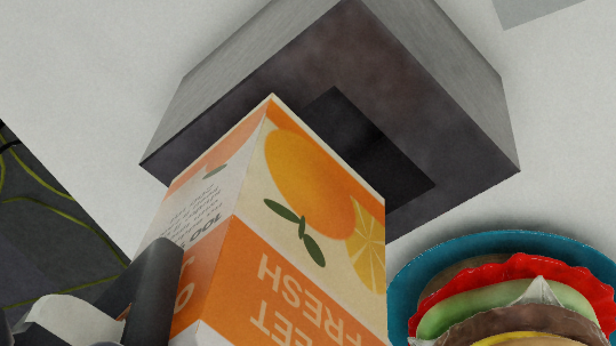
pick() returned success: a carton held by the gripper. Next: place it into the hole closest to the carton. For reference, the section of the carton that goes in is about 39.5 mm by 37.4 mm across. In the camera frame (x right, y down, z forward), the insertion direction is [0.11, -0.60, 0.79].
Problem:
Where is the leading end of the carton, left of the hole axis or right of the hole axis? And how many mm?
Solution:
13 mm left
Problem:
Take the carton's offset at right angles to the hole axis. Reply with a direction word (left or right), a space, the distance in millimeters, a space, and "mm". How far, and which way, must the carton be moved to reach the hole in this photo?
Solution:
right 13 mm
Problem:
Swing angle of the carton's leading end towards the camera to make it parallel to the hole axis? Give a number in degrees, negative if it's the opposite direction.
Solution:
8
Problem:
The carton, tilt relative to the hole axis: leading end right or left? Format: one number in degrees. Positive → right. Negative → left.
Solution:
0
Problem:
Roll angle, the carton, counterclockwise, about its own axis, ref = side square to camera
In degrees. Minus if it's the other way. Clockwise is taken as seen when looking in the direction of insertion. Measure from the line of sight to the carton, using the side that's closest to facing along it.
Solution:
-33
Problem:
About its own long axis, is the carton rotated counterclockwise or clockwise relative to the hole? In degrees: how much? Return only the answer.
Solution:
1 degree counterclockwise
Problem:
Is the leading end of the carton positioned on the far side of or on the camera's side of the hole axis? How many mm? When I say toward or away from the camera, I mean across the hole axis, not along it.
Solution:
4 mm to the camera's side
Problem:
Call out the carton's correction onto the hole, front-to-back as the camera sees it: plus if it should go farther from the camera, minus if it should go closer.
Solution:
+4 mm
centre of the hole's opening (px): x=332, y=174
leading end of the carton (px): x=277, y=190
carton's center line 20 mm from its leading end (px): x=265, y=239
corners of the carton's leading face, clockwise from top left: x=171, y=180, x=272, y=92, x=385, y=199, x=281, y=273
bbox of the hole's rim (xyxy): [229, 85, 437, 247]
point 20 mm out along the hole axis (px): x=324, y=225
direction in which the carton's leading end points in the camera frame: [0.09, -0.48, 0.87]
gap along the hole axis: 15 mm
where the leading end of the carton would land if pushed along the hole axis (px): x=286, y=153
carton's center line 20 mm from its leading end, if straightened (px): x=263, y=248
